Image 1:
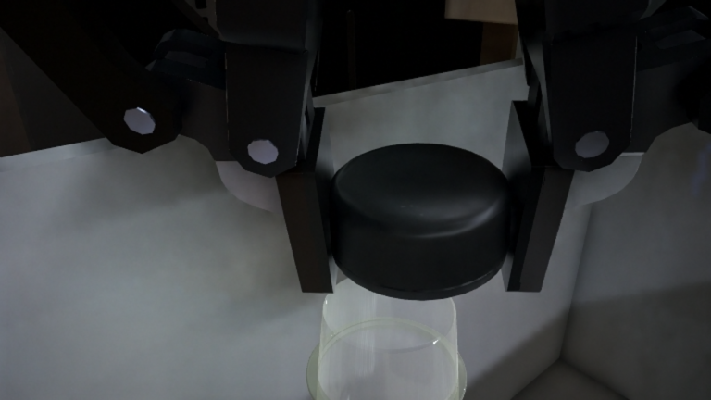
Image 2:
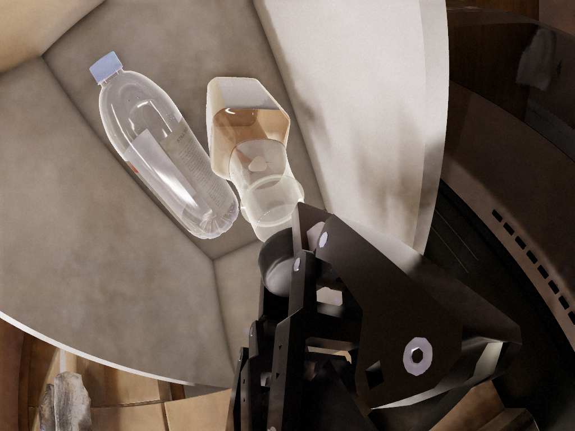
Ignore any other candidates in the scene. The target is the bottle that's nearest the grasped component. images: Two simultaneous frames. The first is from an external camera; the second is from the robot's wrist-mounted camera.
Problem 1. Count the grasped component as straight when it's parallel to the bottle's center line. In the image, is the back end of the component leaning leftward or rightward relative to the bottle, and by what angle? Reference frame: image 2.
Leftward, 3.9°

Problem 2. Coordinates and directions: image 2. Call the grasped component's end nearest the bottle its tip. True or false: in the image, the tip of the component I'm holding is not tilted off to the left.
True

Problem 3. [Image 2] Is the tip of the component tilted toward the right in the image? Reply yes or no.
yes

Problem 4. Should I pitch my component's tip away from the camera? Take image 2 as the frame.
No.

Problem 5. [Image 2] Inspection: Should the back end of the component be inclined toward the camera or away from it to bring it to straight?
The back end should be inclined 6.5° away from the camera.

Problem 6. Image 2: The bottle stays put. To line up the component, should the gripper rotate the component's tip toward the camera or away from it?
Rotate the tip 6.5° toward the camera.

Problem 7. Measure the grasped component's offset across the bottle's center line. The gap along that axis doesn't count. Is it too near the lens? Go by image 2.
No
